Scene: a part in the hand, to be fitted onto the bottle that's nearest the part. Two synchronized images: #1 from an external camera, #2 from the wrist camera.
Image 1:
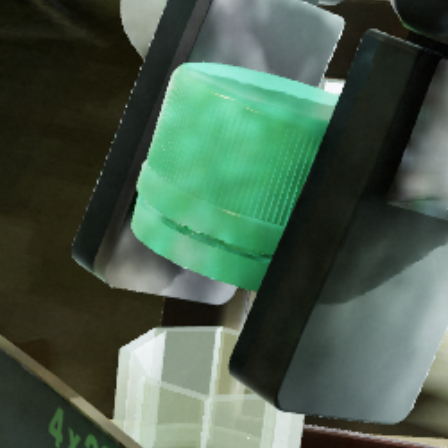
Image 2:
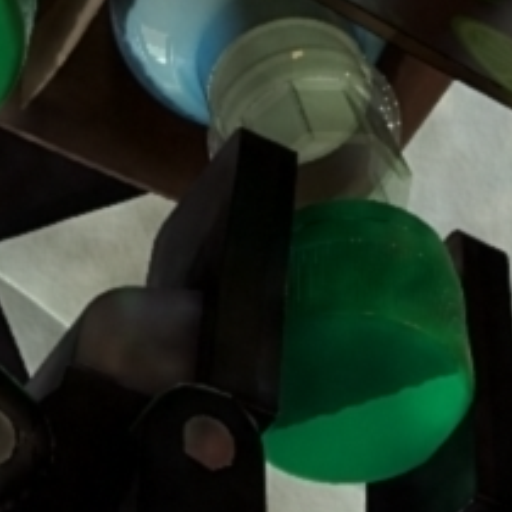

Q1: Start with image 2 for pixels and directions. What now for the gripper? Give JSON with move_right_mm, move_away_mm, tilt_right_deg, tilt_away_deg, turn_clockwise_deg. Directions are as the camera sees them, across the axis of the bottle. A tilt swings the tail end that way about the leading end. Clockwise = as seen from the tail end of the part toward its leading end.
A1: {"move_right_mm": 1.6, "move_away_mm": -3.8, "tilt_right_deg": 10, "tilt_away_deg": -4, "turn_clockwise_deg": 0}
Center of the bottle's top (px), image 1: (213, 361)
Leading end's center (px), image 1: (240, 255)
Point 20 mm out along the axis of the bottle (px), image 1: (233, 187)
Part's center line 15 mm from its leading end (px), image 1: (280, 125)
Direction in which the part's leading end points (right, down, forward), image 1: [-0.26, 0.93, 0.27]
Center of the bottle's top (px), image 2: (331, 203)
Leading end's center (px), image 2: (345, 284)
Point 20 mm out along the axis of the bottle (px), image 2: (365, 298)
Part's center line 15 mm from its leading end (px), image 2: (352, 381)
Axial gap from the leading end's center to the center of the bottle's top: 11 mm
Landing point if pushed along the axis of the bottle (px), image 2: (327, 232)
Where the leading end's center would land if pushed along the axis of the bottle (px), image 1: (229, 349)
